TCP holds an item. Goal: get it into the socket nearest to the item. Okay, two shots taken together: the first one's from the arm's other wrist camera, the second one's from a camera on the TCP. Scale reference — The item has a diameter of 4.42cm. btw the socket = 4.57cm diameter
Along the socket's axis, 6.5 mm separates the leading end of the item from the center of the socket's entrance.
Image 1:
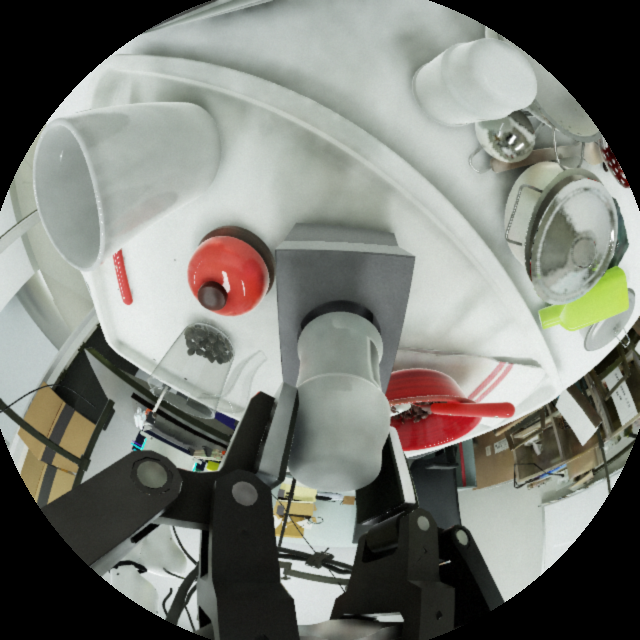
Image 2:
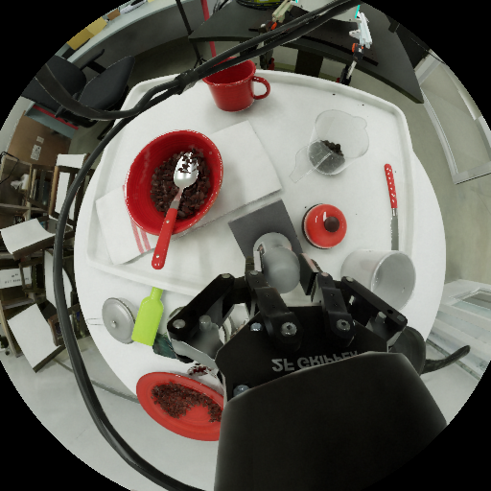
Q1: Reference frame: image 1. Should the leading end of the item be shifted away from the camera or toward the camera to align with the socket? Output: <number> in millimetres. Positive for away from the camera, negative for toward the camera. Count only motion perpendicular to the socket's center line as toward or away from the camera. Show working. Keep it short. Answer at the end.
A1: Image 1: leading end at (340, 349), socket at (339, 339)
Image 2: leading end at (272, 251), socket at (273, 250)
Let g be the gap along the axis, d the offset away from image 1's camera, and s the offset to the right in image 1
s ≈ -0.4 mm
In image 1 it looks 5.4 mm out along the axis: 0.54 g + 0.84 d = 5.4
In image 2 it looks 0.3 mm out along the axis: 0.35 g - 0.83 d + 0.43 s = 0.3
Solving: g = 6.6 mm, d = 2.2 mm
So: -2.2
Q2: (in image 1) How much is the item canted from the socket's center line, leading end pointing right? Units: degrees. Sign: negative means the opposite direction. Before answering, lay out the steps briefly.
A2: Leading end at (340, 349)
50 mm back along its center line: (336, 426)
If it were straight, that would be at (350, 428)
The difference has a component of 12.9 px left
At about 2.83 px/mm, that's 12.9 / 2.83 = 4.6 mm
Its back end leans asin(4.6 / 50) = 5° that way, so its leading end points right
So: 5
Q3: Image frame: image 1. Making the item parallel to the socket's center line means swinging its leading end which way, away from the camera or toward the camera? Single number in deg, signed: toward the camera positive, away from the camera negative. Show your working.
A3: If it were straight, the item would be seen about 35° from end-on
It's seen about 33° from end-on
Its back end leans 35 - 33 = 2° toward the camera, so its leading end points away from the camera
So: 2
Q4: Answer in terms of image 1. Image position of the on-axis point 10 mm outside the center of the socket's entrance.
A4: (341, 349)
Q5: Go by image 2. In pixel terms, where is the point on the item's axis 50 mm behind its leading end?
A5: (279, 269)
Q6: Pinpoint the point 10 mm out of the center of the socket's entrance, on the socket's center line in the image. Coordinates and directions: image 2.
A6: (273, 253)
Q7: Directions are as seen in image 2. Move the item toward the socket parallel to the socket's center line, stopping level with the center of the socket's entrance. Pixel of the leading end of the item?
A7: (272, 249)
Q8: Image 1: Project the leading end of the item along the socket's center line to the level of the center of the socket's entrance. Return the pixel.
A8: (339, 342)
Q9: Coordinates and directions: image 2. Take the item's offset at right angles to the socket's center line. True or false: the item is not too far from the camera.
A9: True
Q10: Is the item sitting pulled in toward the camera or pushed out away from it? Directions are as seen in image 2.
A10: Pulled in toward the camera, 2.2 mm.
